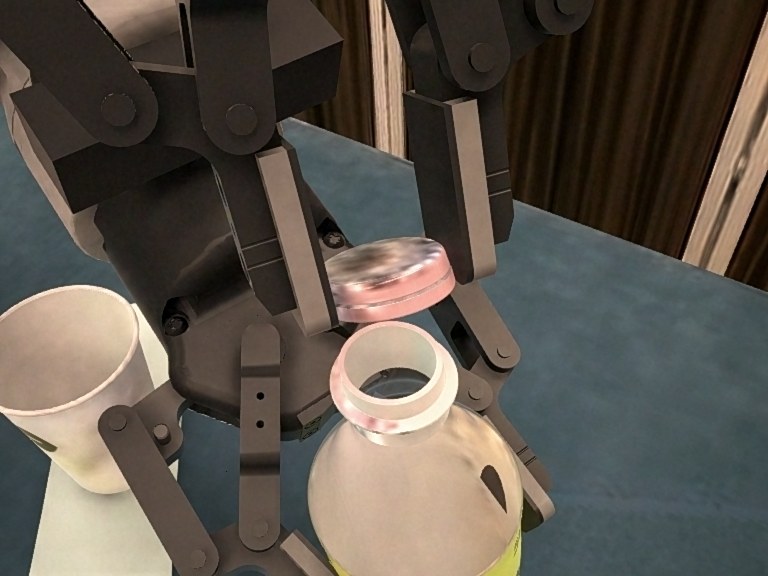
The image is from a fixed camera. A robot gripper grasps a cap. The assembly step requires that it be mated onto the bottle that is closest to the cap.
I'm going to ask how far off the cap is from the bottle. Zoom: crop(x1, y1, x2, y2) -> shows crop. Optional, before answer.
crop(180, 120, 510, 450)
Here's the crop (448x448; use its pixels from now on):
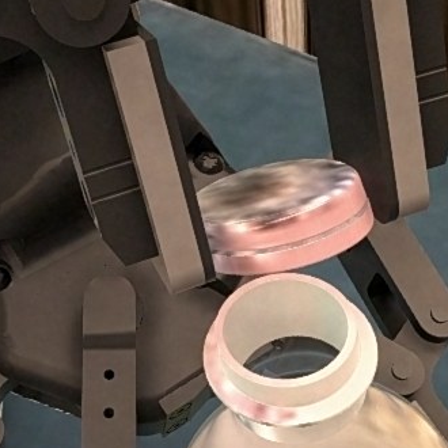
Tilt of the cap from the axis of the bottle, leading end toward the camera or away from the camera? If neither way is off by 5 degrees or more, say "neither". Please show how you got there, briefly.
If it were straight, the cap would be seen about 42° from end-on
It's seen about 69° from end-on
Its rear end leans 69 - 42 = 27° away from the camera, so its leading end points toward the camera
Answer: Toward
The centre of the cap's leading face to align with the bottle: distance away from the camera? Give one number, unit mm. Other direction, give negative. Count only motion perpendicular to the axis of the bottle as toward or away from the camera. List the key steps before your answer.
Leading end at (284, 236), bottle at (285, 326)
Gap along the axis ≈ 23.6 mm
Pushed straight on, it lands at (290, 327)
Its miss has a component of 1.8 px toward the camera
Scale that way ≈ 4.63 px/mm
Offset = 1.8 / 4.63 = 0.4 mm
Answer: 0.4
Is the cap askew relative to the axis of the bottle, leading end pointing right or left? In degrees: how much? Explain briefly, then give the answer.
Leading end at (284, 236)
10 mm back along its center line: (270, 176)
If it were straight, that would be at (281, 191)
The difference has a component of 9.5 px left
At about 6.64 px/mm, that's 9.5 / 6.64 = 1.4 mm
Its rear end leans asin(1.4 / 10) = 8° that way, so its leading end points right
Answer: Right, 8 degrees
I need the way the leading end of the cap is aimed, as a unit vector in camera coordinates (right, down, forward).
[0.21, 0.92, 0.34]
